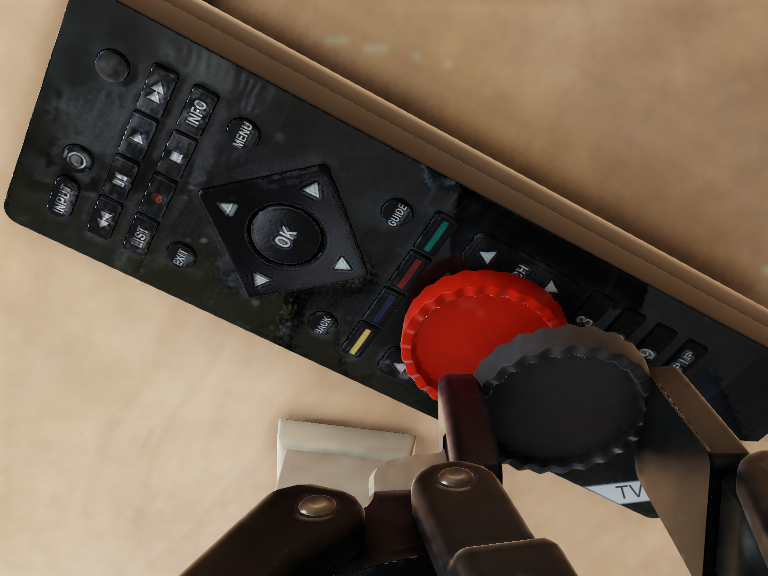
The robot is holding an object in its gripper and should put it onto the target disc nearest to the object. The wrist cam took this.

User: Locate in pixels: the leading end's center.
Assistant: [556, 389]
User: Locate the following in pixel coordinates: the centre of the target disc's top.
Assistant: [484, 354]
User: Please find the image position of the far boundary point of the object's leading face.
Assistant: [554, 448]
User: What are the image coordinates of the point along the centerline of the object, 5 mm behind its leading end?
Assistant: [560, 410]
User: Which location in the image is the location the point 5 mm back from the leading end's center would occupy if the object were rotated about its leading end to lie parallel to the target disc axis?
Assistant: [557, 409]
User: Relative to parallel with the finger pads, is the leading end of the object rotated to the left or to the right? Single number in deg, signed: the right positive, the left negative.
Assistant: 0
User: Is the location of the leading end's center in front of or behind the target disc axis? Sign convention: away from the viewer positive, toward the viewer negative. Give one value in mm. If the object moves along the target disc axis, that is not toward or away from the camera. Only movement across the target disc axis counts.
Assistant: -3
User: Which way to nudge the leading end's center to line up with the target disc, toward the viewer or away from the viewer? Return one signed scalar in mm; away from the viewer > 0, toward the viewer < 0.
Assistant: 3
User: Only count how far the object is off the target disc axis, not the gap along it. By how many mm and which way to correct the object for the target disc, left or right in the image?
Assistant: 13 mm left
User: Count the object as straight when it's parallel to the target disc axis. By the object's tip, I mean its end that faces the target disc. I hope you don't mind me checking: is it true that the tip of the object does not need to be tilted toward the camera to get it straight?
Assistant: Yes
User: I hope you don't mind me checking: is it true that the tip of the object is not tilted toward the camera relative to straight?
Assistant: No
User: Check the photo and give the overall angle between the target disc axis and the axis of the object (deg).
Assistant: 8
